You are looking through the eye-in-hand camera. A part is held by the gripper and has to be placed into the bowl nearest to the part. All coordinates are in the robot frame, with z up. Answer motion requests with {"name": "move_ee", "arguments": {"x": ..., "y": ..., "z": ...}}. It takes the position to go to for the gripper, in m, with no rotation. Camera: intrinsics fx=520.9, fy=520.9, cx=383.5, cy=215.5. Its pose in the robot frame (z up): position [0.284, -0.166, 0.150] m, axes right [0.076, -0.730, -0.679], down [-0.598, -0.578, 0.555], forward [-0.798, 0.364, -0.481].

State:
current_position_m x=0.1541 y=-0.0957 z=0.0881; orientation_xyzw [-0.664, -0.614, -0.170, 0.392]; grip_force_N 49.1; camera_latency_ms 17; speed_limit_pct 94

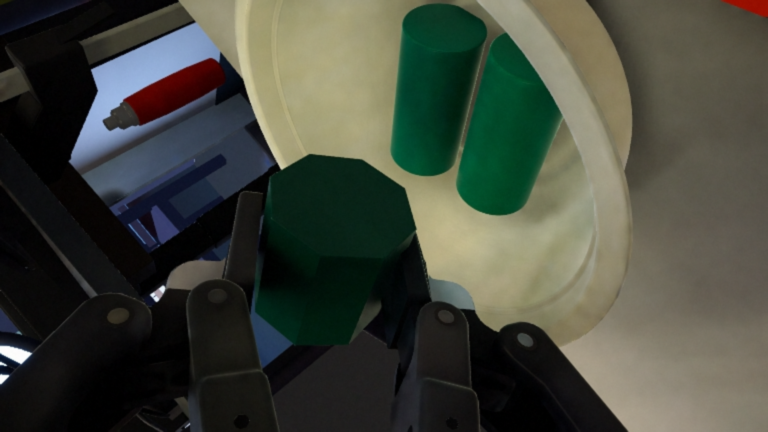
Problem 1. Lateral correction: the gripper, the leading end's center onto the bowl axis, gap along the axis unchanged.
{"name": "move_ee", "arguments": {"x": 0.1600, "y": -0.0884, "z": 0.0881}}
